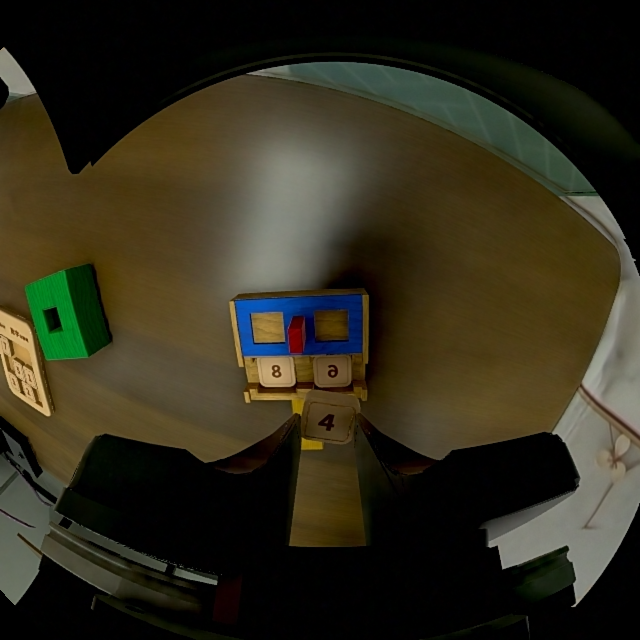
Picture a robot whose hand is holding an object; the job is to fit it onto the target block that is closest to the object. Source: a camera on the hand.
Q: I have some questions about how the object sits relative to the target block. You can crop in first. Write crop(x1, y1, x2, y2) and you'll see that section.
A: crop(260, 290, 430, 460)
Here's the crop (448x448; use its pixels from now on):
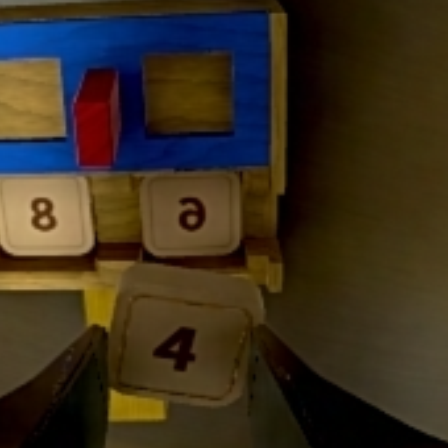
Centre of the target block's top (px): (191, 213)
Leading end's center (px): (181, 326)
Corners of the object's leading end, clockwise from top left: (122, 256), (267, 278), (234, 388), (101, 368)
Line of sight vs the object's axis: 36°
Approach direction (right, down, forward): [0.02, -0.31, 0.95]
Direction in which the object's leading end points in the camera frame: [0.02, -0.30, 0.95]
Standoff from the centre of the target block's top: 64.1 mm
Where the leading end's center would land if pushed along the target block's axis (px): (180, 186)
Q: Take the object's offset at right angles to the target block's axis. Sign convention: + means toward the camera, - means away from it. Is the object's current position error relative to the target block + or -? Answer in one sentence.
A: The error is +.
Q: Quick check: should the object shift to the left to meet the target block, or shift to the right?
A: It should shift to the right.
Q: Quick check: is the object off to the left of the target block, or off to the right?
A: It's off to the left.
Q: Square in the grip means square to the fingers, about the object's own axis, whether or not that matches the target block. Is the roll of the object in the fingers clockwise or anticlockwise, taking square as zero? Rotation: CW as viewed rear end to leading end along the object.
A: Clockwise
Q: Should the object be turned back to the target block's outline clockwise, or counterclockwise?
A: counterclockwise
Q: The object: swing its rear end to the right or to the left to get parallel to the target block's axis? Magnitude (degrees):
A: 0°
